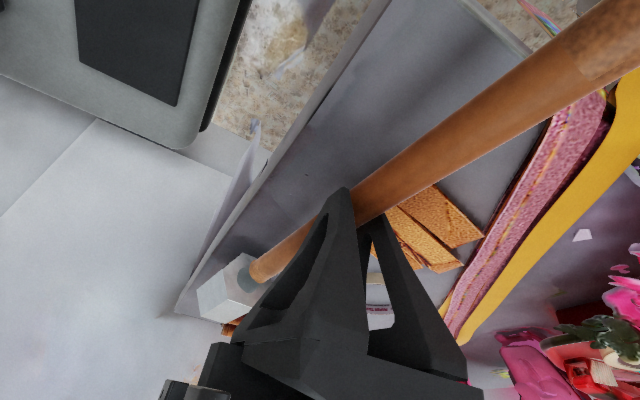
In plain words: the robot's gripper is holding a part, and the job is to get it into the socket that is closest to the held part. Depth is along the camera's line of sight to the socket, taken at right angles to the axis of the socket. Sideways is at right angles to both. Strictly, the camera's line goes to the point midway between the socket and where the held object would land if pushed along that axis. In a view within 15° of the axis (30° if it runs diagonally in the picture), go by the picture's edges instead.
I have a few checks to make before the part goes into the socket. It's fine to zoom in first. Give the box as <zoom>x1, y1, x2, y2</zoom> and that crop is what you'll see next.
<zoom>210, 220, 310, 320</zoom>
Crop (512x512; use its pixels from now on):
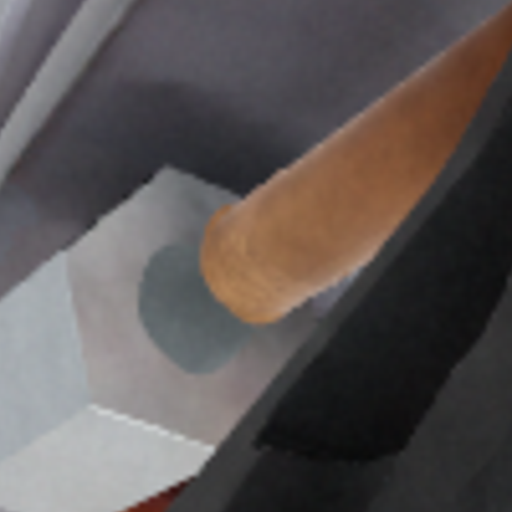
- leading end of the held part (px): [255, 262]
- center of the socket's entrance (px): [198, 305]
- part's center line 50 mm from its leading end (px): [395, 170]
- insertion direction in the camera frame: [-0.59, 0.46, 0.66]
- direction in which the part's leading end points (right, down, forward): [-0.52, 0.42, 0.74]
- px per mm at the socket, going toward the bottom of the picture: 6.5
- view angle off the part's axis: 25 degrees
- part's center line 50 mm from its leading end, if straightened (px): [424, 150]
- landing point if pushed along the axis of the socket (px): [238, 273]
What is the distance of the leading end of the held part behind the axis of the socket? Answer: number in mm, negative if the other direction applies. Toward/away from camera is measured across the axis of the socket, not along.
+8.8
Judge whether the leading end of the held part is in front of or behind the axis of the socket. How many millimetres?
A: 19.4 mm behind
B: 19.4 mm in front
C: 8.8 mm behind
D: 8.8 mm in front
C
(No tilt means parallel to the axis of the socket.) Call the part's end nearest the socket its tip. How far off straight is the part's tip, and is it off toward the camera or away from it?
6°, away from the camera
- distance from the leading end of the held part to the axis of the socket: 8.8 mm
